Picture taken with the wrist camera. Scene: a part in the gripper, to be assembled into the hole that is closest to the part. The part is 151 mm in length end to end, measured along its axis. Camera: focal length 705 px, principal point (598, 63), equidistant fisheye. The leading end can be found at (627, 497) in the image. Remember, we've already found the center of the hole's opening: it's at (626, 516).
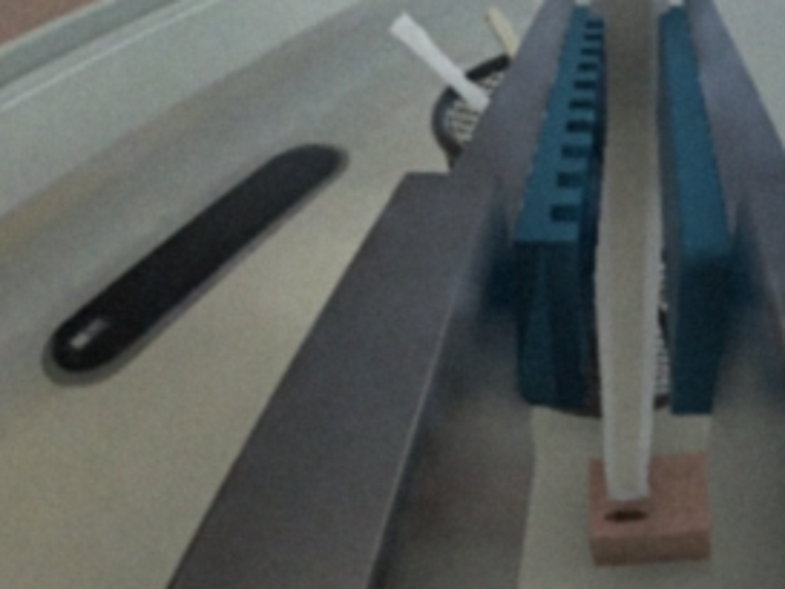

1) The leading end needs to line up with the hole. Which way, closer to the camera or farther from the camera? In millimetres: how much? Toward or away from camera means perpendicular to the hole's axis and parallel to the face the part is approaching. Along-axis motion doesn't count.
4.5 mm closer

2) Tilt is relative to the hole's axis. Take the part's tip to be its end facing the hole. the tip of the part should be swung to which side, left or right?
right

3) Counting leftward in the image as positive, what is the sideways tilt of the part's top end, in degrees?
-3°

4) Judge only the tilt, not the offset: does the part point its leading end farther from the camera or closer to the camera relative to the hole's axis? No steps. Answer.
farther

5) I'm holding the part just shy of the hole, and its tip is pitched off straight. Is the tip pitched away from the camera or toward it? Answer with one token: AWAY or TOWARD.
AWAY
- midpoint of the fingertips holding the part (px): (628, 62)
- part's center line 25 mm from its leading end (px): (628, 458)
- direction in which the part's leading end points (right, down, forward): [0.03, 0.84, 0.54]
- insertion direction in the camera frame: [0.08, 0.92, 0.39]
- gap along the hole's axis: 2.4 mm
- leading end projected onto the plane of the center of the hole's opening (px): (628, 501)
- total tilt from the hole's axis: 10 degrees
